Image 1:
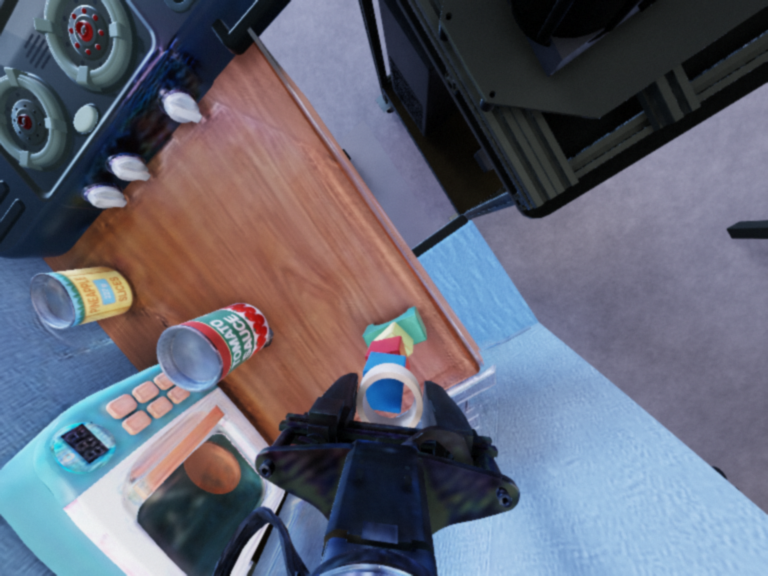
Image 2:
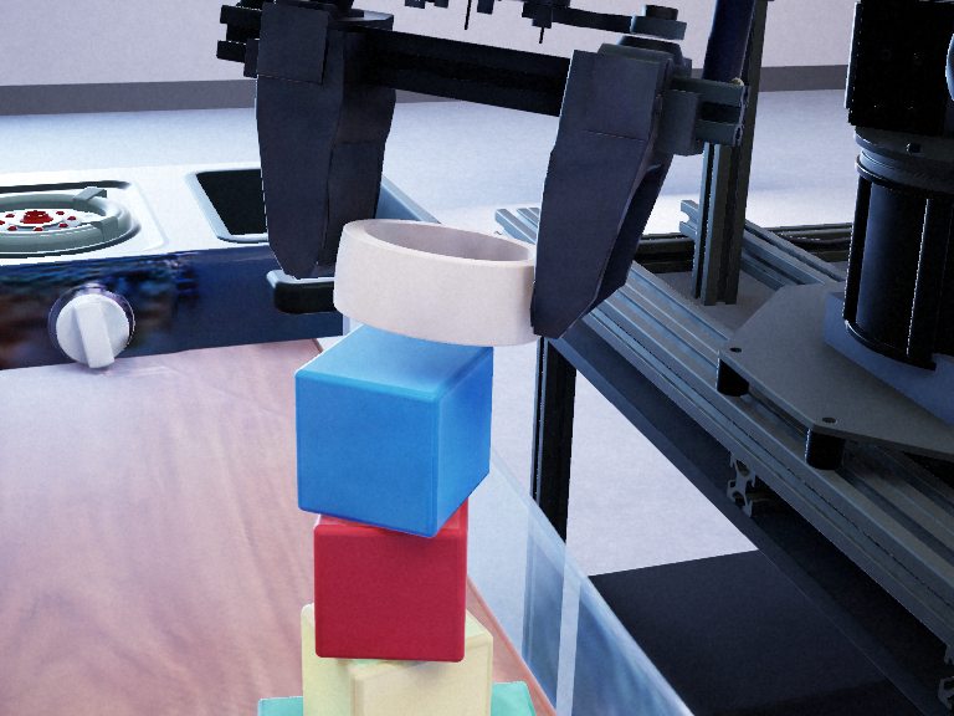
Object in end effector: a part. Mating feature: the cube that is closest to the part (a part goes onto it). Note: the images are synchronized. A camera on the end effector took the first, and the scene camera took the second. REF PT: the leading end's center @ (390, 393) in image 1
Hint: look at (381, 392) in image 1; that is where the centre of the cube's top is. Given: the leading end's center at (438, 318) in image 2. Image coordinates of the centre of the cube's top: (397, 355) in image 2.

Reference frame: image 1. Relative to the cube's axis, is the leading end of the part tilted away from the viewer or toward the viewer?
Away

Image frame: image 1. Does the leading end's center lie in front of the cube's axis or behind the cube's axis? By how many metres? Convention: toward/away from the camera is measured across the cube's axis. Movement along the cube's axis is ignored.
In front, 0.006 m

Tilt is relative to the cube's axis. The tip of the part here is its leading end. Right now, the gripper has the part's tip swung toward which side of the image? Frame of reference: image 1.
Left

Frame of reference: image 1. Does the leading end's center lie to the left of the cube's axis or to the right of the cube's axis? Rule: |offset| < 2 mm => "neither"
Right

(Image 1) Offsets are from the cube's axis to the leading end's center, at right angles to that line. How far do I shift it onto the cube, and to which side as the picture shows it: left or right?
6 mm to the left
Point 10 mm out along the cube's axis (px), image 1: (379, 402)
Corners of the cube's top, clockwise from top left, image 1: (362, 369), (404, 375), (400, 415), (360, 408)
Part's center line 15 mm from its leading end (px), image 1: (389, 405)
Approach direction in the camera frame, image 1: [0.13, -0.20, 0.97]
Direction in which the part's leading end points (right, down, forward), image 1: [0.05, -0.04, 1.00]
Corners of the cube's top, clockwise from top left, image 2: (290, 369), (363, 319), (496, 341), (436, 395)
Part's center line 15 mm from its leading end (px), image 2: (449, 240)
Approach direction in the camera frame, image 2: [-0.03, 0.93, 0.36]
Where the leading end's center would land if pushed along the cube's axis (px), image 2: (437, 351)
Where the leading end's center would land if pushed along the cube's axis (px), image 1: (391, 387)
